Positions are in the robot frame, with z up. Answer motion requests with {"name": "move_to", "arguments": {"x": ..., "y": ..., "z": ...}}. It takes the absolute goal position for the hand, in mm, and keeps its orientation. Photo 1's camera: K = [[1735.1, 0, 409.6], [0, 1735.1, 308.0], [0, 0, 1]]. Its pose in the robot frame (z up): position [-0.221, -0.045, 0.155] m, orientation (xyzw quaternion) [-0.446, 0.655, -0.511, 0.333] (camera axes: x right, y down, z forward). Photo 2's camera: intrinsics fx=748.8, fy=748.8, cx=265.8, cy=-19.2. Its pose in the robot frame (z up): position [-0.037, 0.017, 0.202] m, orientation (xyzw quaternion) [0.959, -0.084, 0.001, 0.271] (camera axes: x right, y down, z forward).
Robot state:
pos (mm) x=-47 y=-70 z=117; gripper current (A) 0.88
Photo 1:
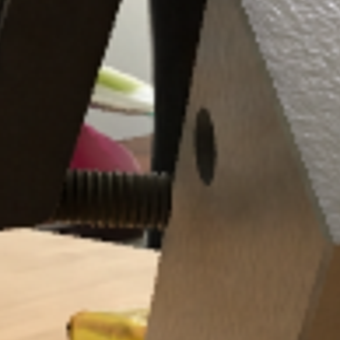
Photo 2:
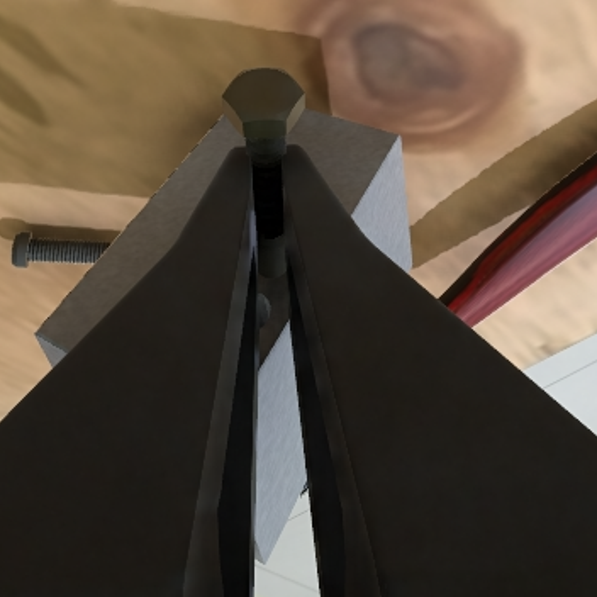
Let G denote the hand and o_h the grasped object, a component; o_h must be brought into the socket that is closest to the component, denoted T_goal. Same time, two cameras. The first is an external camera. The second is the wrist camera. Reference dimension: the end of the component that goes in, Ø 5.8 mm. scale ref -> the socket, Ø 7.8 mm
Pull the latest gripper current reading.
0.88 A
